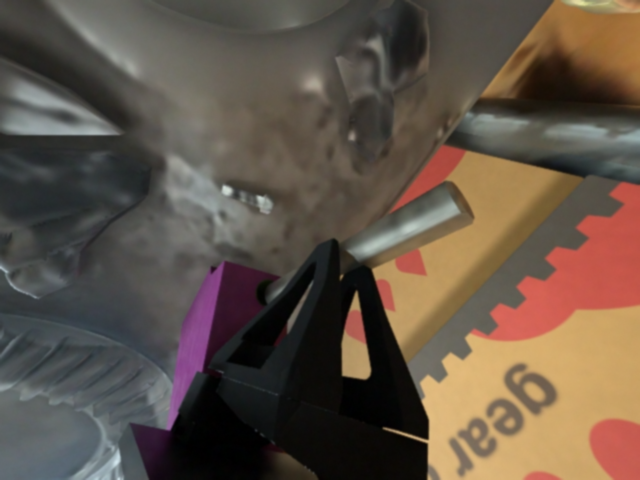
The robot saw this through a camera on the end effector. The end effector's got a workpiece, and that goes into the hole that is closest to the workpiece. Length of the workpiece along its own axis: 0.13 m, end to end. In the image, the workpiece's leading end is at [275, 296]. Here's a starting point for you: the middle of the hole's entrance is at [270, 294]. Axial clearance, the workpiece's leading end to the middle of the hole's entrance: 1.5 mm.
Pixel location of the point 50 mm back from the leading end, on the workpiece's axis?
[323, 272]

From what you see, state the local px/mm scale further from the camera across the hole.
1.2

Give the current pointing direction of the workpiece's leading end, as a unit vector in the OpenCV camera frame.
[-0.67, 0.43, 0.60]

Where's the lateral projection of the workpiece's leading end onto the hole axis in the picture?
[271, 293]

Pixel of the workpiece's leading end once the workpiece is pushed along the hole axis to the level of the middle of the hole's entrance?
[274, 297]

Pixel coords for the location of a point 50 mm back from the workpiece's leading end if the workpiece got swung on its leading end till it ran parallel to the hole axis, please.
[320, 269]

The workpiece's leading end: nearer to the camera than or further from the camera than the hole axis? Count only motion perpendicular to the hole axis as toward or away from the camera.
Further

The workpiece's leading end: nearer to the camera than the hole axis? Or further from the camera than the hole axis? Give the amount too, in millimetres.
Further, 2.1 mm

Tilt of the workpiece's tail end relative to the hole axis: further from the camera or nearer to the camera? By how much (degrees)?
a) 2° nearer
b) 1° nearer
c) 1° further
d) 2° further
d

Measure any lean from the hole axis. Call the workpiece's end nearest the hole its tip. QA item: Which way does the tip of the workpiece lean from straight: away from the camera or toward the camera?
The tip leans 2° toward the camera.

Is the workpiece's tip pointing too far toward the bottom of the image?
No

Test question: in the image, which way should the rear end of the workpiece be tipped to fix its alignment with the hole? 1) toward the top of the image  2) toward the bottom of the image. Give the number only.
1
